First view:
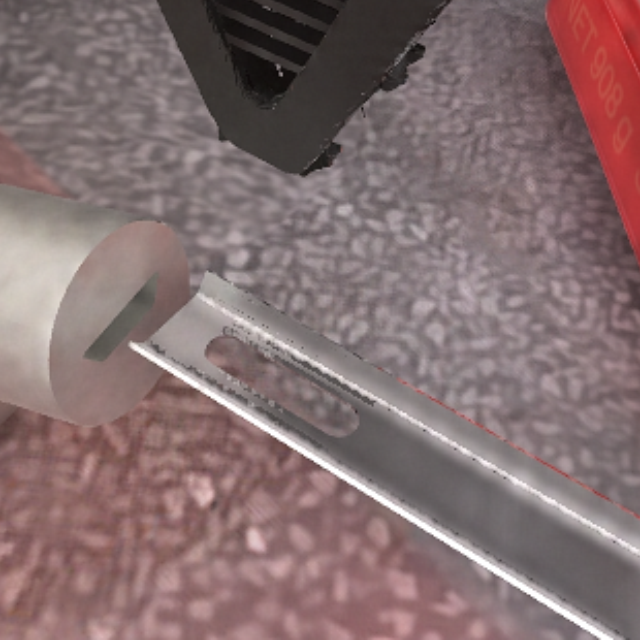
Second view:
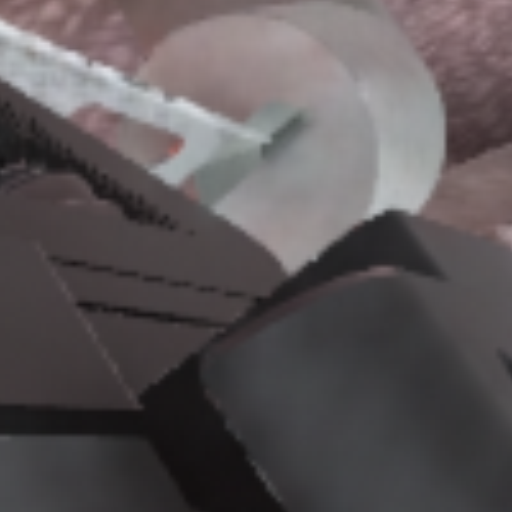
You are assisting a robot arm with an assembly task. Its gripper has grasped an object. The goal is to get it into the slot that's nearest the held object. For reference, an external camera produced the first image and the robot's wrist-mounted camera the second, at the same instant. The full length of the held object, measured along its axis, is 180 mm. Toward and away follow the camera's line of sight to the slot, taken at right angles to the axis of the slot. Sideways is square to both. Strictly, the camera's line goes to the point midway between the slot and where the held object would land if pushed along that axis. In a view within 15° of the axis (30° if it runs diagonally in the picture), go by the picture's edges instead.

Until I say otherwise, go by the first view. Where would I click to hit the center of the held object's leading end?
(170, 312)
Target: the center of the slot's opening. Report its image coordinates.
(126, 321)
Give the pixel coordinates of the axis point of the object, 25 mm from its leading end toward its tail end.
(277, 376)
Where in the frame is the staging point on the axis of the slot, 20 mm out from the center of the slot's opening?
(216, 346)
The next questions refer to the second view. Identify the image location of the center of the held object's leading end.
(204, 175)
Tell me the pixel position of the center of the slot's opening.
(243, 150)
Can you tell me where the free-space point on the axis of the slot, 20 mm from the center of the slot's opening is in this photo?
(192, 166)
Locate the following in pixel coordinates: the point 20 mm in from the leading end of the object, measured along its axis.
(146, 154)
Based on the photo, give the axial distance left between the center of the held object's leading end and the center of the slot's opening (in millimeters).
7
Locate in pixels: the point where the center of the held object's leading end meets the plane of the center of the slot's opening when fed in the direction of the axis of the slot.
(222, 169)
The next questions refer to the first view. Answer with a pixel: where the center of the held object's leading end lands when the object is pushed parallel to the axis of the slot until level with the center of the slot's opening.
(140, 304)
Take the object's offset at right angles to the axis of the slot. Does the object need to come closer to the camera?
Yes.
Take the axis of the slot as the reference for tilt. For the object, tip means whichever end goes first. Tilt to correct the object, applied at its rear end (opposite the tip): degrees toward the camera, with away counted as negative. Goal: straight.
5°
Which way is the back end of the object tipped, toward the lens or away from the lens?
Away from the lens
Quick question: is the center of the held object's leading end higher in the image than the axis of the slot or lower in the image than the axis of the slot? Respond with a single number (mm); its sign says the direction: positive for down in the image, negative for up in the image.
-4
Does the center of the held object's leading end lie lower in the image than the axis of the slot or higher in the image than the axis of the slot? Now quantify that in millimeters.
4 mm higher
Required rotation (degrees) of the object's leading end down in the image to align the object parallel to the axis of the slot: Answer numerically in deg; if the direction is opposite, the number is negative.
14
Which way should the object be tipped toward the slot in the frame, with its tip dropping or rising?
dropping
